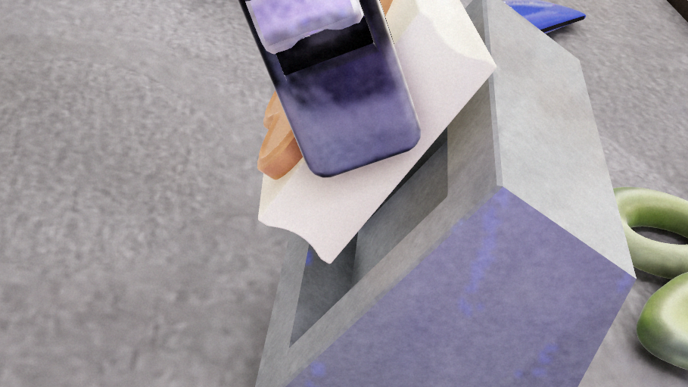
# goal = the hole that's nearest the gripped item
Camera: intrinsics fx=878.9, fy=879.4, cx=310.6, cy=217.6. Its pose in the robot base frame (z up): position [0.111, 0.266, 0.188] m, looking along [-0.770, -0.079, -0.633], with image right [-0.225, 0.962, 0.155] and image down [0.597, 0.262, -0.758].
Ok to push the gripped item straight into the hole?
Not yet. Turn the gripped item 11° clockwise, as seen from its back end. Shift the gripped item 17.6 mm down in the image and 1.4 mm farther from the camera. Then slide it straight in.

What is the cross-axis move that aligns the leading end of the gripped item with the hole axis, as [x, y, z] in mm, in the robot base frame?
[8.3, -6.1, -14.3]

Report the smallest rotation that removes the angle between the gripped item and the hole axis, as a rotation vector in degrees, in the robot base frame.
[0, 0, 0]

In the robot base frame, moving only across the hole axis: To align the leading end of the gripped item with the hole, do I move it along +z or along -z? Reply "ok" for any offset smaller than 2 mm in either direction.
-z

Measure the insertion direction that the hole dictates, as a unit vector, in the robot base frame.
[-0.08, 0.90, -0.43]
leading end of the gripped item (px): (398, 121)
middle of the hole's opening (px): (370, 200)
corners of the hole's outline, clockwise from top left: (447, 62), (447, 196), (288, 348), (317, 203)
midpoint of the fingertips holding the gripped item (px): (363, 110)
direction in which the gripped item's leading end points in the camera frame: [0.81, 0.51, 0.27]
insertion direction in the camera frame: [0.82, 0.51, 0.27]
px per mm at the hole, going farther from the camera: 1.4
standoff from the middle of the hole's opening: 5.4 mm
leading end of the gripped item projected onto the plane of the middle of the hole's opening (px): (417, 134)
